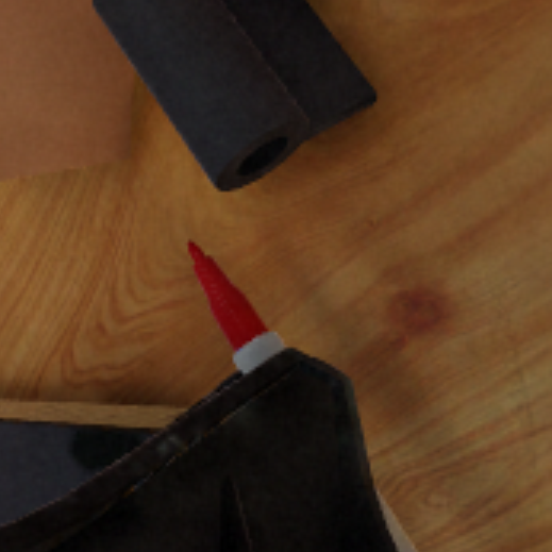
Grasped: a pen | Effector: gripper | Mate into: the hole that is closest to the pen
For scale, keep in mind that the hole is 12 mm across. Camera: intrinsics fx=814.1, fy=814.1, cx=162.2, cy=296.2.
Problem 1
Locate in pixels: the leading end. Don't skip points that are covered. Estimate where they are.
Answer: [189, 241]

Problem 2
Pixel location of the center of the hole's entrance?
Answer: [262, 156]

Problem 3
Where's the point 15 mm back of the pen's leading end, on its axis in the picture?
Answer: [228, 304]

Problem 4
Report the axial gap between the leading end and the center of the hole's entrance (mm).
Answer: 6.1

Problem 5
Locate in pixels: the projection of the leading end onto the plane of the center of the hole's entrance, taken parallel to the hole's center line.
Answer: [173, 217]
